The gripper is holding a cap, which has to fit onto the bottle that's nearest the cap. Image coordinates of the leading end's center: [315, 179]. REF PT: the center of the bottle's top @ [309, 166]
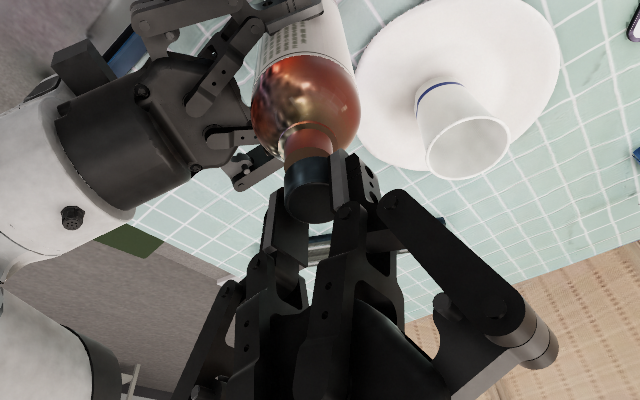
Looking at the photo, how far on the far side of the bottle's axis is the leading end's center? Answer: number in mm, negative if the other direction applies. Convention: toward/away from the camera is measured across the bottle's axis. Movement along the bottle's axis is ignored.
2.9

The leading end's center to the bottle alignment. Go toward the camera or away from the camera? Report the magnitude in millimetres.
toward, 2.9 mm

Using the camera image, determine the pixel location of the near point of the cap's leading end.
[314, 155]

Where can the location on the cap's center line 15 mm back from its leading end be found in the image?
[317, 202]

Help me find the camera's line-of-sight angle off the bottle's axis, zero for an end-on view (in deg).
42 degrees

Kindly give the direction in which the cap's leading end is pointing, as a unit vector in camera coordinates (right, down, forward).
[-0.07, -0.74, 0.67]

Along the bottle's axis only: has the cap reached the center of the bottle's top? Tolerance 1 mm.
no

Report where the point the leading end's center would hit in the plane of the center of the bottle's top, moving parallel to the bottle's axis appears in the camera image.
[314, 170]

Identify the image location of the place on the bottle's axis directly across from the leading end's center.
[309, 175]

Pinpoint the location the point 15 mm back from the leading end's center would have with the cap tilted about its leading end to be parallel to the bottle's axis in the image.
[316, 202]
